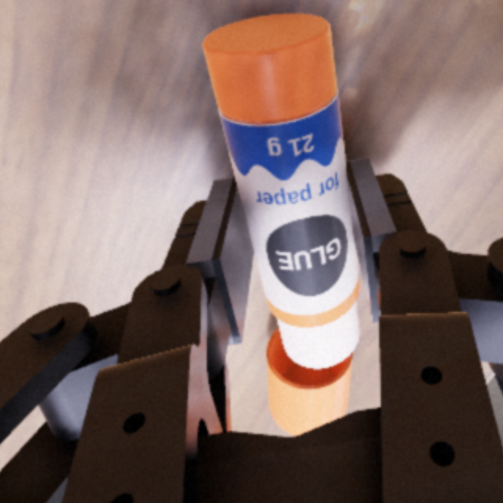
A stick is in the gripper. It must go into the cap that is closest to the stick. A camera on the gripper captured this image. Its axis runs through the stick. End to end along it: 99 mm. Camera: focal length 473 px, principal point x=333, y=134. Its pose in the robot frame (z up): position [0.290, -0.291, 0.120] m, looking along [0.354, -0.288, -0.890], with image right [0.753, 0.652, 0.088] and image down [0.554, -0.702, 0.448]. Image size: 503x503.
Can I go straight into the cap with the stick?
No. Swing the stick's tail end 8° right and 3° away from the camera, pivoting on its leading end. Shift the stick 3.5 mm left and 0.8 mm towards the camera. Then guide it straight in.
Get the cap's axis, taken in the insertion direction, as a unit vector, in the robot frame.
[0.62, -0.78, 0.00]
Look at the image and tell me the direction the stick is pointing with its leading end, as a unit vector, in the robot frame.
[0.73, -0.68, -0.03]
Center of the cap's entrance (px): x=309, y=349
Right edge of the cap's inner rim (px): x=348, y=350
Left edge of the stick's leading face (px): x=282, y=336
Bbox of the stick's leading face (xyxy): [282, 302, 359, 368]
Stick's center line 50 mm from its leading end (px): x=298, y=209
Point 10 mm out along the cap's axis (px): x=310, y=327
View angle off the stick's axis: 39°
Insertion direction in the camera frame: [-0.04, 0.89, 0.44]
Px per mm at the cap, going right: 3.1
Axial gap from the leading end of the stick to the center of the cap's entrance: 6.6 mm
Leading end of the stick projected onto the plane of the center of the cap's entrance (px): x=320, y=347
